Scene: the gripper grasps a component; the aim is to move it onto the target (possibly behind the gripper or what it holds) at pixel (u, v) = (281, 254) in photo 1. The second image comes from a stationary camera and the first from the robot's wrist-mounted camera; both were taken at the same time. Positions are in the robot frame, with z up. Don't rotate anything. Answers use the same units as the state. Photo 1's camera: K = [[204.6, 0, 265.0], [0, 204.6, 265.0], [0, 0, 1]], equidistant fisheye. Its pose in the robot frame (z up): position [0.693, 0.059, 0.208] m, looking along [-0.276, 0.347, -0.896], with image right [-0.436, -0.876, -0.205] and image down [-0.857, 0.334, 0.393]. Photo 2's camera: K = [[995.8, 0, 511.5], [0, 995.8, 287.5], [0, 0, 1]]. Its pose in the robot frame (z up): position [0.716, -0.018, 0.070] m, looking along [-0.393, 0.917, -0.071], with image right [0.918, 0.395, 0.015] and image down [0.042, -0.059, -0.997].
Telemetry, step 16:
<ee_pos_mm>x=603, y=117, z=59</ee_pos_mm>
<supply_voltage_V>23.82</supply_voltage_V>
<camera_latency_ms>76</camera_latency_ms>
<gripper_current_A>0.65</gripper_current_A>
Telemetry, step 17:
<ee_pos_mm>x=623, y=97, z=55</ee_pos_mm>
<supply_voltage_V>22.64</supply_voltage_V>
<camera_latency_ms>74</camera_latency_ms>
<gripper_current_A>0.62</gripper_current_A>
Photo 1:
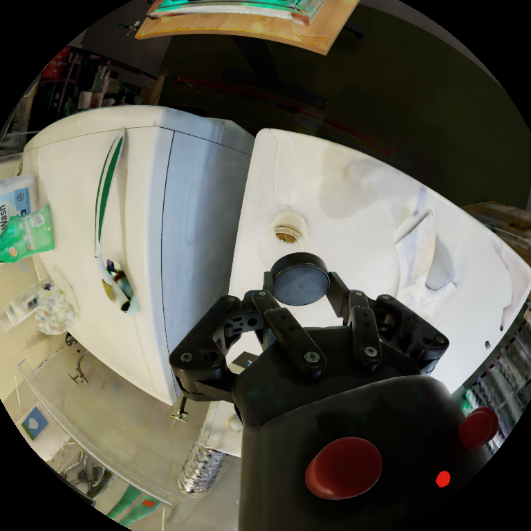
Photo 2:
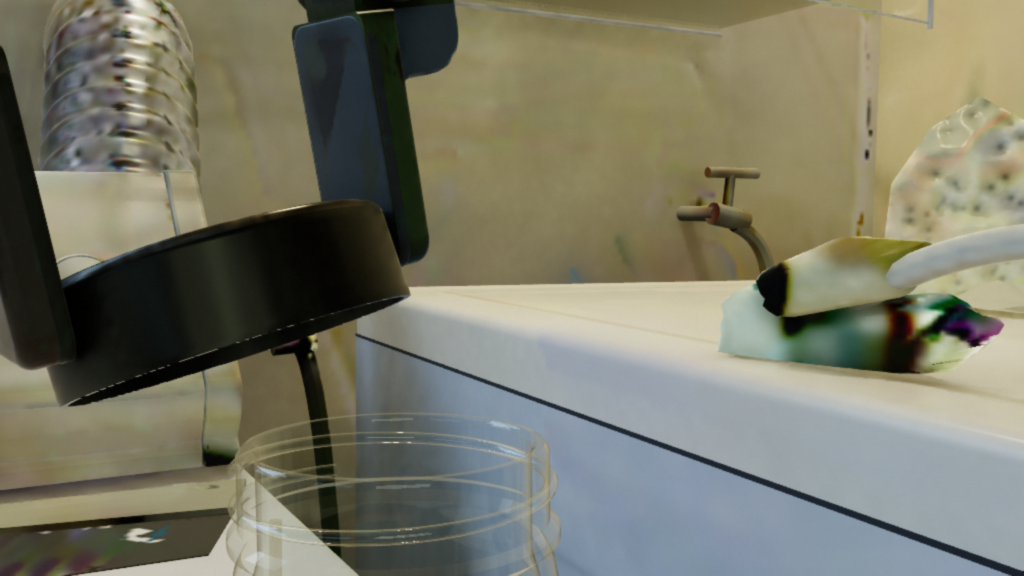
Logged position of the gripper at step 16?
x=603, y=117, z=59

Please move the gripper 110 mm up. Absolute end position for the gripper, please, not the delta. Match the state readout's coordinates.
x=623, y=97, z=165

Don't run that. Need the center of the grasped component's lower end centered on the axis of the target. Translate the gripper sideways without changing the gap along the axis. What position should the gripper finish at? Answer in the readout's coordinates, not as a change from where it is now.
x=643, y=106, z=55
